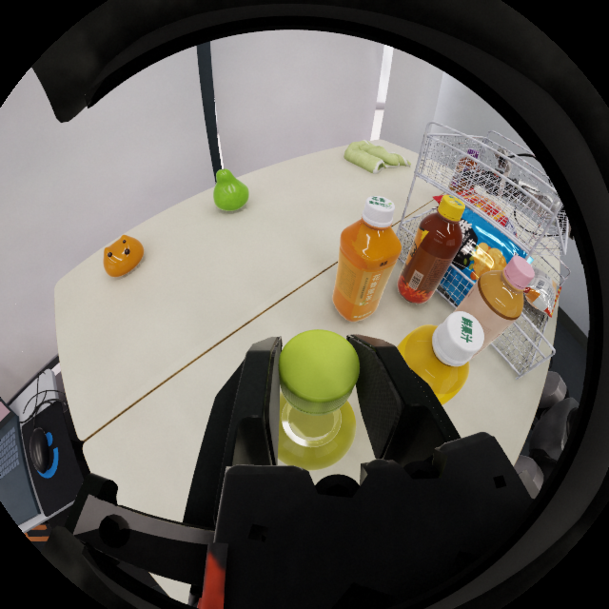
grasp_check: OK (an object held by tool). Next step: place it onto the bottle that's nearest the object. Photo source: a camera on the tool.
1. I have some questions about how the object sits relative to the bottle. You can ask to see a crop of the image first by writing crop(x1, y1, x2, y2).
crop(230, 340, 370, 480)
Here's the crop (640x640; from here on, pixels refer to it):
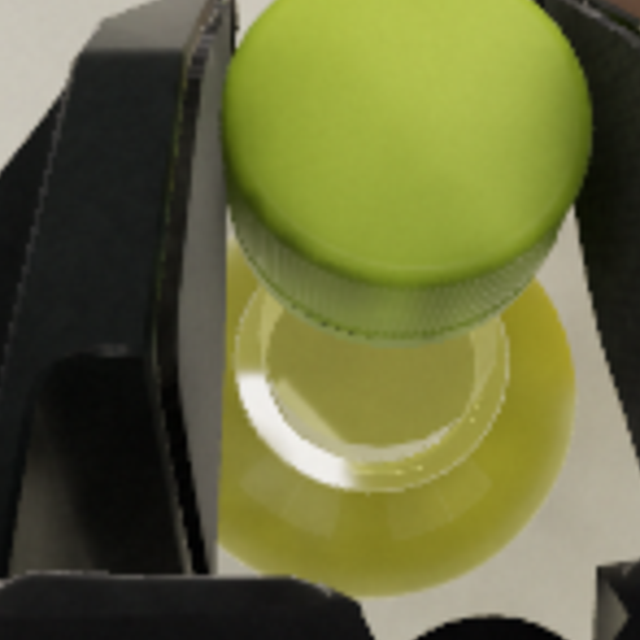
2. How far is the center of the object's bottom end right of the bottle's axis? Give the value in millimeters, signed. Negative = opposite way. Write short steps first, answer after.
Lower end at [394, 191], bottle at [379, 331]
Gap along the axis ≈ 18.3 mm
Pushed straight on, it lands at [384, 246]
Its miss has a component of 6.3 px right
Scale that way ≈ 9.8 px/mm
Offset = 6.3 / 9.8 = 0.6 mm
Final answer: +0.6
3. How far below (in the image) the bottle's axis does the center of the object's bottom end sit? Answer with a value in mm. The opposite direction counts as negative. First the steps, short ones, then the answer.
Lower end at [394, 191], bottle at [379, 331]
Gap along the axis ≈ 18.3 mm
Pushed straight on, it lands at [384, 246]
Its miss has a component of 85.2 px up in the image
Scale that way ≈ 9.29 px/mm
Offset = 85.2 / 9.29 = 9.2 mm
Final answer: -9.2
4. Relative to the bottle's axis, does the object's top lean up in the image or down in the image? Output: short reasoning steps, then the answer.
Lower end at [394, 191]
10 mm back along its center line: [401, 146]
If it were straight, that would be at [400, 153]
The difference has a component of 7.2 px up in the image
At about 11.4 px/mm, that's 7.2 / 11.4 = 0.6 mm
Its top leans asin(0.6 / 10) = 3° that way, so its lower end points down in the image
Final answer: Up
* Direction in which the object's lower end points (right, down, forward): [-0.02, 0.64, 0.77]
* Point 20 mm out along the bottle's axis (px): [389, 286]
